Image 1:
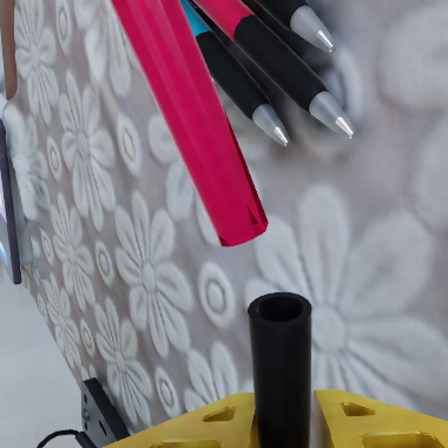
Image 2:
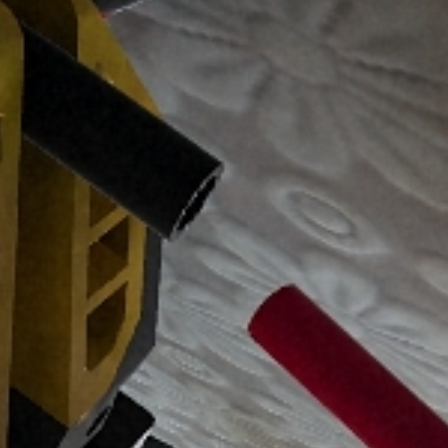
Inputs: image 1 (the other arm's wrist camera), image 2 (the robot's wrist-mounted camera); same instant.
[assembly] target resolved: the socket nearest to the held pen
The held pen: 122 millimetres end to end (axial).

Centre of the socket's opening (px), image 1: (280, 308)
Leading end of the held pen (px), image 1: (245, 234)
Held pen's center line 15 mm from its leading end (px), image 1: (201, 129)
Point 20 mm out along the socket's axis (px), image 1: (276, 184)
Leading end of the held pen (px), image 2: (273, 311)
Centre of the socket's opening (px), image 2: (197, 203)
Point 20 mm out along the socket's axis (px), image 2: (344, 308)
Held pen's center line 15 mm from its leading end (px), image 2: (368, 398)
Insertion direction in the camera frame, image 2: [-0.81, -0.58, -0.05]
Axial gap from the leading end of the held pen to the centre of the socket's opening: 13.9 mm
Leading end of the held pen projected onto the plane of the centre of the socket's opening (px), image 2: (169, 237)
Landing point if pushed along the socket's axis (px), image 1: (251, 319)
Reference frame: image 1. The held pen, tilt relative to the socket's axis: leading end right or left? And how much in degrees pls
19° right
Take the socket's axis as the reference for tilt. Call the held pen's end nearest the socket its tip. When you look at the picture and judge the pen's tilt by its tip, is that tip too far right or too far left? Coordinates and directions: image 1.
The tip is too far right.
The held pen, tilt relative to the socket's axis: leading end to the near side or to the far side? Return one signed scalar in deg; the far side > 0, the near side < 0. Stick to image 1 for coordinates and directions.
-7
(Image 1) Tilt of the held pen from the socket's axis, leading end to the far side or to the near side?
Near side
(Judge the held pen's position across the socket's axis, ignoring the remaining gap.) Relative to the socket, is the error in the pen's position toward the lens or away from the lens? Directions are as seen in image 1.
Toward the lens
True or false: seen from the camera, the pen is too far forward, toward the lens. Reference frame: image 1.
True
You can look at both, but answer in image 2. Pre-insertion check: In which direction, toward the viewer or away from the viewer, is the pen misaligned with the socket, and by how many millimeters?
Toward the viewer, 2.1 mm
